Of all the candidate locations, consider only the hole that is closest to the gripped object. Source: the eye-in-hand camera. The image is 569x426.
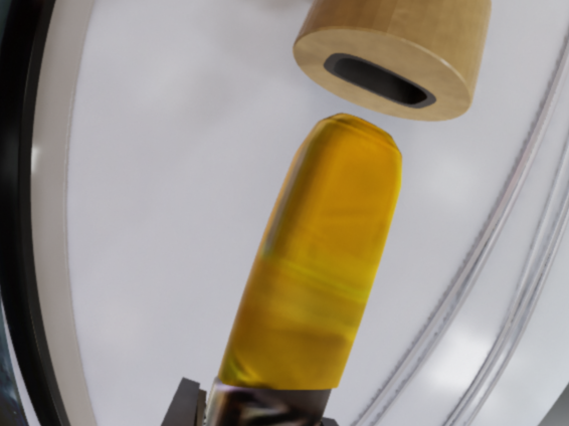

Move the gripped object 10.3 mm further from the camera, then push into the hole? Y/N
No. Swing the gripped object's tail end 15 deg further from the camera, pivoting on its leading end. Then make that move, and push it straight in.

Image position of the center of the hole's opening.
(380, 82)

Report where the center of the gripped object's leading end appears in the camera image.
(364, 124)

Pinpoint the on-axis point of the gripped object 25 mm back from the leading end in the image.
(337, 206)

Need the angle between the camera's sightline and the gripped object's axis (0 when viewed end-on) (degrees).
58

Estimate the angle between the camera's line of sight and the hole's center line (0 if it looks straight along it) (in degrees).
67

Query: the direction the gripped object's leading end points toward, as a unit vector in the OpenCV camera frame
[0.29, -0.90, 0.33]

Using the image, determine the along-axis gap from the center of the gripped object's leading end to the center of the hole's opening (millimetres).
18.0

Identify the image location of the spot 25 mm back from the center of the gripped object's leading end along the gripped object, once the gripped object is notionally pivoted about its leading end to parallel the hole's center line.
(335, 210)

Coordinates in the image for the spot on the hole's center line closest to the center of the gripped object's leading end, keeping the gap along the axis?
(362, 134)

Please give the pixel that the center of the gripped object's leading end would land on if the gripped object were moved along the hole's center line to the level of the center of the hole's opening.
(383, 68)
